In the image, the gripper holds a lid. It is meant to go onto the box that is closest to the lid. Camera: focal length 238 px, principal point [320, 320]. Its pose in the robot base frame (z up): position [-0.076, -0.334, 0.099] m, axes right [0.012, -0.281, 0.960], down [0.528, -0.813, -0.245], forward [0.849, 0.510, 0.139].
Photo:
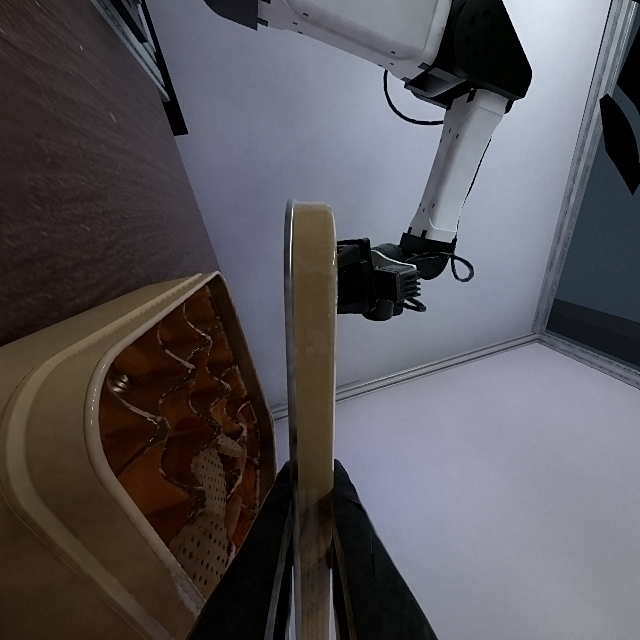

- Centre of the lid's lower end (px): [301, 379]
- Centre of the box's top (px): [244, 421]
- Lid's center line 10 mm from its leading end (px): [316, 379]
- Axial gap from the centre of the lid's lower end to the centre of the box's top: 43.2 mm
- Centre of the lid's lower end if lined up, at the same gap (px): [307, 402]
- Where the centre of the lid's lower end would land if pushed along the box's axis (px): [236, 398]
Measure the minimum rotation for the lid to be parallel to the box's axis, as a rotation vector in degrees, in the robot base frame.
[-15, -3, 0]
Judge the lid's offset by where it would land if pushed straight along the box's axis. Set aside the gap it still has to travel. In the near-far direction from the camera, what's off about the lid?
It's too near the camera.
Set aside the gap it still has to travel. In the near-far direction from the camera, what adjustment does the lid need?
Move it farther from the camera.
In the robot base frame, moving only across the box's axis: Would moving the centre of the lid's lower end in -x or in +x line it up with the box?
+x
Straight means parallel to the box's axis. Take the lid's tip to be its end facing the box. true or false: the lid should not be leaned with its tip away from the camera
true
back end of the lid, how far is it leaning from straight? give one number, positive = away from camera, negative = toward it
-2°
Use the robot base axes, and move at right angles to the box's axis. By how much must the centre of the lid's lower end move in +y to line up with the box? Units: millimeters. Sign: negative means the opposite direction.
-12.5
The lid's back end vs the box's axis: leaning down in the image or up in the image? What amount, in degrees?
Down, 15 degrees
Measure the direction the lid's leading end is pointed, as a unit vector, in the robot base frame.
[-0.04, 0.25, -0.97]
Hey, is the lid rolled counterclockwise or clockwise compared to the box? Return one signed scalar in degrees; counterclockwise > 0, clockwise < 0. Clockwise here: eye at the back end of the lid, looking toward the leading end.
-7
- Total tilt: 15 degrees
